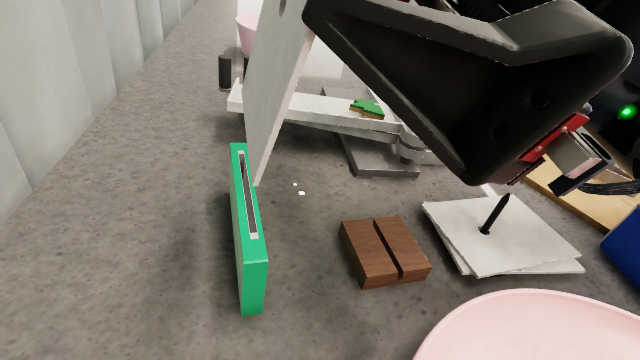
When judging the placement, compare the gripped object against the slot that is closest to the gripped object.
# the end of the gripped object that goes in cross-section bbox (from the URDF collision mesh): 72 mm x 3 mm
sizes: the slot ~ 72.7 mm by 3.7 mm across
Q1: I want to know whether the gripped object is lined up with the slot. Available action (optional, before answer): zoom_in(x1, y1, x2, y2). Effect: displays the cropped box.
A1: zoom_in(90, 0, 440, 350)
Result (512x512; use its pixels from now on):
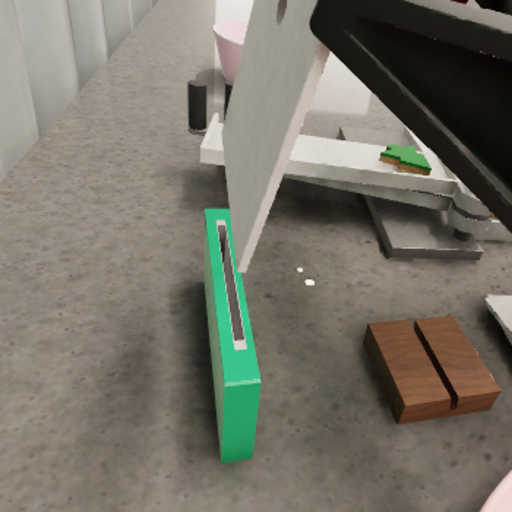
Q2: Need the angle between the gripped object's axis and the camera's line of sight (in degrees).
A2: 49
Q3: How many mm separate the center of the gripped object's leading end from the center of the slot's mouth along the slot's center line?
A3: 37.8 mm
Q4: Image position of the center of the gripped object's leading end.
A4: (231,194)
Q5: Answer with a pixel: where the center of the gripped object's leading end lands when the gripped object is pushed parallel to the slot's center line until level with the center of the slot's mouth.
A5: (228,274)
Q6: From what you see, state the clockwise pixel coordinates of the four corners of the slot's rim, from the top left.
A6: (217,225), (225,225), (244,340), (234,340)
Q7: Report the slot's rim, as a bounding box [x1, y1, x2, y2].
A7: [217, 225, 244, 340]
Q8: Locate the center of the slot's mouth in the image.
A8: (229,274)
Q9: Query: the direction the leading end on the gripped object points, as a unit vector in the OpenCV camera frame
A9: [-0.37, 0.63, 0.69]
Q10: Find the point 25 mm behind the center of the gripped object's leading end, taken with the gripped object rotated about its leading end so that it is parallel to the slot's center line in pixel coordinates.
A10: (234,129)
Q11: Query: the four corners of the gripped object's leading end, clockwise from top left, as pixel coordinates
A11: (221,133), (228,135), (245,272), (236,272)
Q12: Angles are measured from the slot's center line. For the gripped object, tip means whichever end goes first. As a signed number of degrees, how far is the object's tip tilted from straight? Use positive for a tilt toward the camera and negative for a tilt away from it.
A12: -12°
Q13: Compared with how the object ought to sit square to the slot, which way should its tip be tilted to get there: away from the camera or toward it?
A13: Toward it
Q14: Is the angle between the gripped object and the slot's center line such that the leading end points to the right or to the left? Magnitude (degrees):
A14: 10° left
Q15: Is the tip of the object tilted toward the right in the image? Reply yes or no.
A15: no
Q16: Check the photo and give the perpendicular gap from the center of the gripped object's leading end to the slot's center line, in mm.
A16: 0.3
